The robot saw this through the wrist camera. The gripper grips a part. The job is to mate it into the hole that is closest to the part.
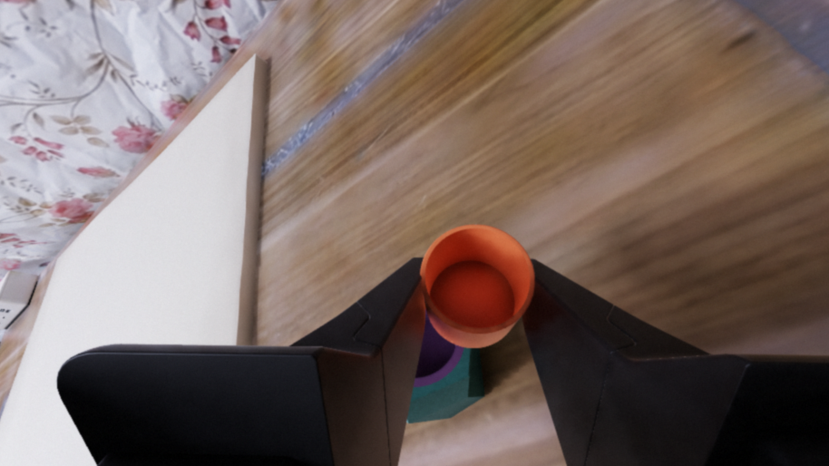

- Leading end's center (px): [471, 301]
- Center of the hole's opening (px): [415, 337]
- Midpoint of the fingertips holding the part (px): [465, 274]
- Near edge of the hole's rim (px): [415, 378]
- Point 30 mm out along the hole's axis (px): [408, 294]
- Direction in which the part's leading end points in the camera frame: [0.03, 0.44, 0.90]
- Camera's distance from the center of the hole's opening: 15.2 cm
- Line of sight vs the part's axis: 15.6°
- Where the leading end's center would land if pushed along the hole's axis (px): [468, 350]
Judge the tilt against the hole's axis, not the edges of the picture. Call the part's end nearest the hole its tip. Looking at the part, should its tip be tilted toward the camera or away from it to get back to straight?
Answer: toward
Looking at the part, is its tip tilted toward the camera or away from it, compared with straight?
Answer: away
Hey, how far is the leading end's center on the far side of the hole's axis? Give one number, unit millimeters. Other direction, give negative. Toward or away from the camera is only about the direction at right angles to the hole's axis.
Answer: -7
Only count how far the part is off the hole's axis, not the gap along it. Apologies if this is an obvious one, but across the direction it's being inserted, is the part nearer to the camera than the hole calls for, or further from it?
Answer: nearer
